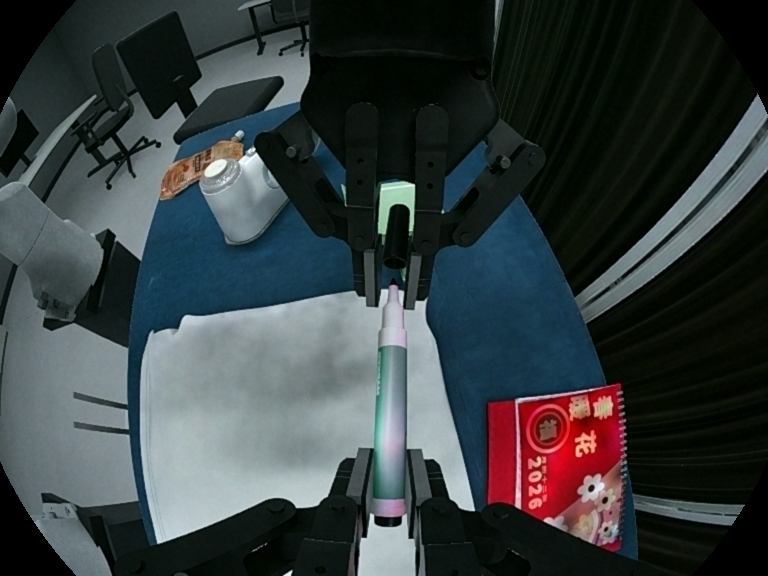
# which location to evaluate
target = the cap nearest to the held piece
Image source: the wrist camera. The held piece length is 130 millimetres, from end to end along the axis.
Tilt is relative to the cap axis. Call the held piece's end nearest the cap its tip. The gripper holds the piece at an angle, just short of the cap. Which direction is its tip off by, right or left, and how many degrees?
Left, 4 degrees

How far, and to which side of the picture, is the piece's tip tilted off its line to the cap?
4° to the left

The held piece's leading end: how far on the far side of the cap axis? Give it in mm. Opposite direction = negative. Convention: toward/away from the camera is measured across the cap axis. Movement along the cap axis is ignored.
-0.3

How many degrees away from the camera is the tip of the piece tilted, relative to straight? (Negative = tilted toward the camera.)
7°

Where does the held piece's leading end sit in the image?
(393, 278)

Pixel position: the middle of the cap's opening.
(394, 263)

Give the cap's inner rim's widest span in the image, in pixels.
21

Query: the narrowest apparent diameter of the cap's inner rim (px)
11

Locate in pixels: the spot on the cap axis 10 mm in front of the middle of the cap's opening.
(393, 278)

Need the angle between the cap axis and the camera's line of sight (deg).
59

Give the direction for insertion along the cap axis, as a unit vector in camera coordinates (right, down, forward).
[0.10, -0.89, 0.45]

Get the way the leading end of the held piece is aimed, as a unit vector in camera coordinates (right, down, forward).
[0.03, -0.84, 0.55]

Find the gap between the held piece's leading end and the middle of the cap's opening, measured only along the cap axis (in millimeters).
10.5

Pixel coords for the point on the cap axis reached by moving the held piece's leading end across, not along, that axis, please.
(392, 279)

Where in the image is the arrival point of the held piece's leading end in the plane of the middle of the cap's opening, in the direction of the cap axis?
(395, 263)
